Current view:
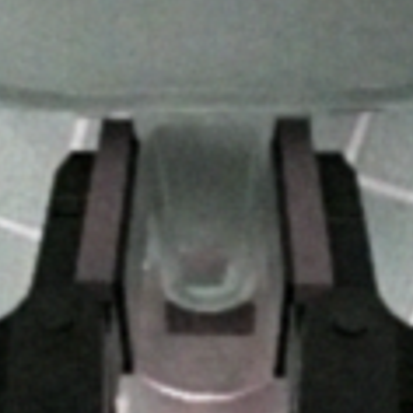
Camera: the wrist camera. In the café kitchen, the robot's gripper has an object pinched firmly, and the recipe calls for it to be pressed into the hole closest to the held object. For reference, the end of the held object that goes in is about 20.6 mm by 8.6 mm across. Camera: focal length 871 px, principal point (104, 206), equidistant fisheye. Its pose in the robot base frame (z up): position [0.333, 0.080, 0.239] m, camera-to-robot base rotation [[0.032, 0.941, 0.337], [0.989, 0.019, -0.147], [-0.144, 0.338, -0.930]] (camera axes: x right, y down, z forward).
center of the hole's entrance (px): (209, 317)
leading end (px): (207, 297)
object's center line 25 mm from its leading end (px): (206, 249)
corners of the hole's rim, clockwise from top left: (164, 299), (256, 301), (256, 336), (161, 334)
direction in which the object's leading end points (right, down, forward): [0.11, 0.48, 0.87]
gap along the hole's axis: 3.3 mm
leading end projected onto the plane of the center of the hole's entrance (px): (207, 305)
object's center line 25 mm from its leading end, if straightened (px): (205, 224)
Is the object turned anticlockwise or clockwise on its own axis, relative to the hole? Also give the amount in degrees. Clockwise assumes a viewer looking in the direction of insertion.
anticlockwise, 1 deg
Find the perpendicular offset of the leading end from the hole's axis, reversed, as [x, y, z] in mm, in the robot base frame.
[1.6, 0.5, 3.1]
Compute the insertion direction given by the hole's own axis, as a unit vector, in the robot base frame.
[0.89, 0.01, -0.45]
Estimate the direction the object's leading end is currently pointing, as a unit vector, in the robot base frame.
[0.75, -0.01, -0.66]
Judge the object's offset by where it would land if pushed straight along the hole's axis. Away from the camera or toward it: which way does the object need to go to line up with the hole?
toward
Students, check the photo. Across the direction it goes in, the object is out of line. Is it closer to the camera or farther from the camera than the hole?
Farther
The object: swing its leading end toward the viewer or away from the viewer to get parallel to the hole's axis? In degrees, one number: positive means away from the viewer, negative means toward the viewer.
-15
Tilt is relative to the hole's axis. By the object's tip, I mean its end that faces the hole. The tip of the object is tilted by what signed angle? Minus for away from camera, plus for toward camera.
-15°
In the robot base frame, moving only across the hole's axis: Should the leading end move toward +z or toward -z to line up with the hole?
+z
